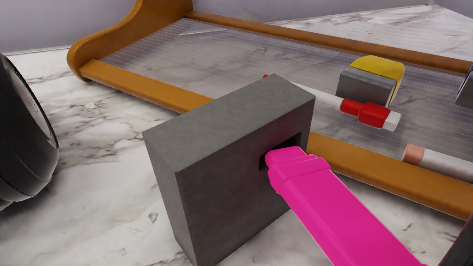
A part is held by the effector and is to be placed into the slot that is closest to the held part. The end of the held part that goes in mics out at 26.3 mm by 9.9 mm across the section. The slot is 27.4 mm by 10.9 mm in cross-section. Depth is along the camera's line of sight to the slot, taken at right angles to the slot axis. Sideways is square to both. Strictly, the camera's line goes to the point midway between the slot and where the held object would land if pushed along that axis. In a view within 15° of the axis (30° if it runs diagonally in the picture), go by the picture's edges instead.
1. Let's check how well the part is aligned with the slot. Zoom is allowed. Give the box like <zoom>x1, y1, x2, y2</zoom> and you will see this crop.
<zoom>170, 26, 410, 266</zoom>
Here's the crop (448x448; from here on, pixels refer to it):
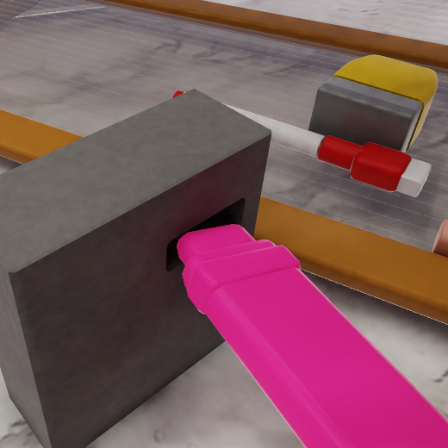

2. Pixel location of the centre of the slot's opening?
(206, 234)

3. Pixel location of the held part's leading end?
(205, 235)

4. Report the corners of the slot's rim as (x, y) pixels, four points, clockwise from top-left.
(166, 243), (246, 195), (241, 226), (165, 274)

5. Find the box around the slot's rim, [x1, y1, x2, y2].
[165, 195, 246, 274]

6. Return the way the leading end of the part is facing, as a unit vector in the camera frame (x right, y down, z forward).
[-0.44, -0.59, 0.68]

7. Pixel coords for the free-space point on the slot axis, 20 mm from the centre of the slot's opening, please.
(267, 280)

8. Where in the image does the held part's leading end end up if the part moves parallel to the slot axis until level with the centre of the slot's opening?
(200, 231)

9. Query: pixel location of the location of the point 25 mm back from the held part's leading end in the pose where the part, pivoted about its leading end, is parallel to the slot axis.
(285, 296)

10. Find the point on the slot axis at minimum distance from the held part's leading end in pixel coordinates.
(211, 237)

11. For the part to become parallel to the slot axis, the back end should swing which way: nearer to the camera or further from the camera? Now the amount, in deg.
Further, 7°

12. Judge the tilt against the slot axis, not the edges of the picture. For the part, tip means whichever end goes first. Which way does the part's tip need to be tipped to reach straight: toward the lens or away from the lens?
Toward the lens, by 7°.

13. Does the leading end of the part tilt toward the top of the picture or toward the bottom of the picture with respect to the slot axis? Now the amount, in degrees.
Up, 10°

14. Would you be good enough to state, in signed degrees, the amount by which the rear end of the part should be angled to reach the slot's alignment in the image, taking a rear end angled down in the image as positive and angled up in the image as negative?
-10°

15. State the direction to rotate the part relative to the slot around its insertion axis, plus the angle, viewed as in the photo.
counterclockwise, 13°

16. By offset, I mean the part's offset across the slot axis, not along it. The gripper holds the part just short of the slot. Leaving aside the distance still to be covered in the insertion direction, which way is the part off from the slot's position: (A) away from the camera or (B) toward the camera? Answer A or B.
B

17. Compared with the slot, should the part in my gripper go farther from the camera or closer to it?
It should go farther from the camera.

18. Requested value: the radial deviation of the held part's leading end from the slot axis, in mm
3 mm
